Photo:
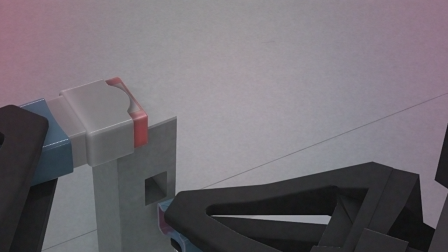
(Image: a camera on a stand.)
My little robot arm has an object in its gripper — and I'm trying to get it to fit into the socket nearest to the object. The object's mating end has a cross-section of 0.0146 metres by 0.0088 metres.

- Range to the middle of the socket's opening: 34.1 cm
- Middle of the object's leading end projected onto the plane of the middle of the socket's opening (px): x=153, y=191
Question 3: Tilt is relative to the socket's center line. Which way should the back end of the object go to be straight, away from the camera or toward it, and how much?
Away from the camera, 4 degrees.
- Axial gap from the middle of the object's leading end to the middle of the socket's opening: 11 mm
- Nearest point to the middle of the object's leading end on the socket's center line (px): x=170, y=207
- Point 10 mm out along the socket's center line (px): x=168, y=205
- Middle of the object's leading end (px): x=167, y=211
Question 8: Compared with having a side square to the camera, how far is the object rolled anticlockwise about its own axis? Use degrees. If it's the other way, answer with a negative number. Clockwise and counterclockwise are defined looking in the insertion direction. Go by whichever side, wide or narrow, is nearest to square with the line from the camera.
-22
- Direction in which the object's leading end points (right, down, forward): [-0.49, -0.58, 0.65]
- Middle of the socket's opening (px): x=155, y=188
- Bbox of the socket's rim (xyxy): [144, 170, 167, 206]
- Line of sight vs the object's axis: 52 deg
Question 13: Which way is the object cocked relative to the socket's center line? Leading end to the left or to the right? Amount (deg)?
Right, 1 deg
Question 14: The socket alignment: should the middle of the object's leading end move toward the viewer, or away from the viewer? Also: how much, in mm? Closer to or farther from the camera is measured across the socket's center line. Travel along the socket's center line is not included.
Toward, 1 mm
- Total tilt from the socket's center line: 4 deg
